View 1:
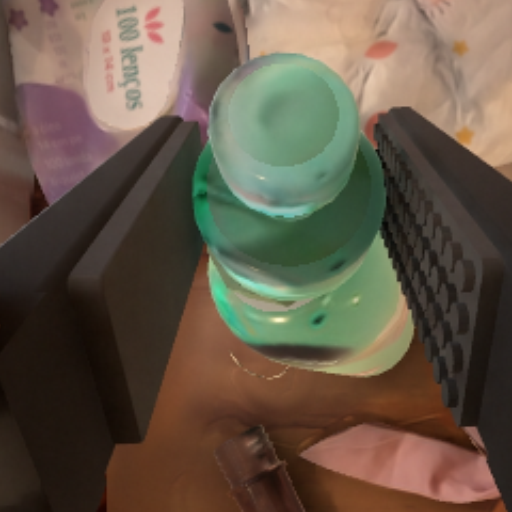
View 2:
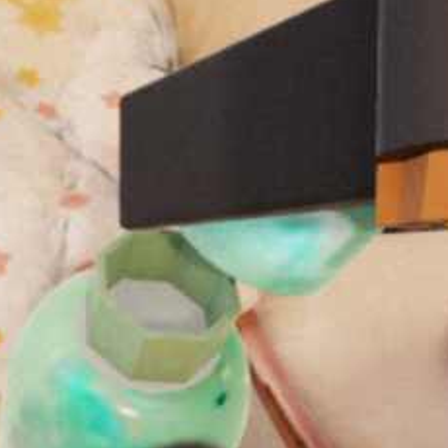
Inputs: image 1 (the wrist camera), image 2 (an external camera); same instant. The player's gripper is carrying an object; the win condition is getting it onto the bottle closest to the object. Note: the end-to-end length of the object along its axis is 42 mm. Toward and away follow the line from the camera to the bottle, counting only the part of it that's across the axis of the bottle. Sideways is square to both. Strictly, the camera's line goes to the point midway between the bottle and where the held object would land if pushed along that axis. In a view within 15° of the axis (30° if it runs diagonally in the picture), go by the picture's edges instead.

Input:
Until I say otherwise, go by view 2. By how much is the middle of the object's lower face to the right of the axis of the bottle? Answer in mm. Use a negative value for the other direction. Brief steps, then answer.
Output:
Leading end at (249, 222), bottle at (168, 280)
Gap along the axis ≈ 14.6 mm
Pushed straight on, it lands at (223, 276)
Its miss has a component of 48.8 px right
Scale that way ≈ 5.46 px/mm
Offset = 48.8 / 5.46 = 8.9 mm
So: +8.9
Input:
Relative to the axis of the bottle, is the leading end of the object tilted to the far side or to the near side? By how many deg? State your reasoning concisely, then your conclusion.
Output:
If it were straight, the object would be seen about 49° from end-on
It's seen about 59° from end-on
Its back end leans 59 - 49 = 10° to the far side, so its leading end points to the near side
So: Near side, 10°
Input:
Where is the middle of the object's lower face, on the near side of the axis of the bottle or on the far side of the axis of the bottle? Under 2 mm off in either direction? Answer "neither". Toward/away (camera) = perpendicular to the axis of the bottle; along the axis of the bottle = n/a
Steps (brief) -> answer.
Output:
View 2: leading end at (249, 222), bottle at (168, 280)
View 1: leading end at (291, 218), bottle at (262, 238)
Let g be the gap along the axis, d the offset away from view 2's camera, and s the offset to the right in view 2
s ≈ 8.9 mm
In view 2 it looks 14.3 mm out along the axis: 0.67 g + 0.74 d - 0.03 s = 14.3
In view 1 it looks -6.6 mm across the axis (down is positive): -1.0 d - 0.03 s = -6.6
Solving: g = 14.7 mm, d = 6.3 mm
So: Far side
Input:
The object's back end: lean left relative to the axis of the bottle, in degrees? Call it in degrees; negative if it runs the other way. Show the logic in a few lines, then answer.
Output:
Leading end at (249, 222)
10 mm back along its center line: (282, 179)
If it were straight, that would be at (270, 179)
The difference has a component of 12.1 px right
At about 6.31 px/mm, that's 12.1 / 6.31 = 1.9 mm
Its back end leans asin(1.9 / 10) = 11° that way, so its leading end points left
So: -11
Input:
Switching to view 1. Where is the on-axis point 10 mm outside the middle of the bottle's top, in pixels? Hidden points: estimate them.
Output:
(247, 225)
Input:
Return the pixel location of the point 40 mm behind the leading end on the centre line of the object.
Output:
(284, 122)
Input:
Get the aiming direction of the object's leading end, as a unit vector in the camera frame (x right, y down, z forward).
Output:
[-0.01, 0.16, 0.99]
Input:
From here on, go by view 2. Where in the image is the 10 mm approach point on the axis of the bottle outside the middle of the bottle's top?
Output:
(182, 244)
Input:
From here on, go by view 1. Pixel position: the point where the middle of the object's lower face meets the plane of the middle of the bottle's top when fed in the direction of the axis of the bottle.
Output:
(308, 238)
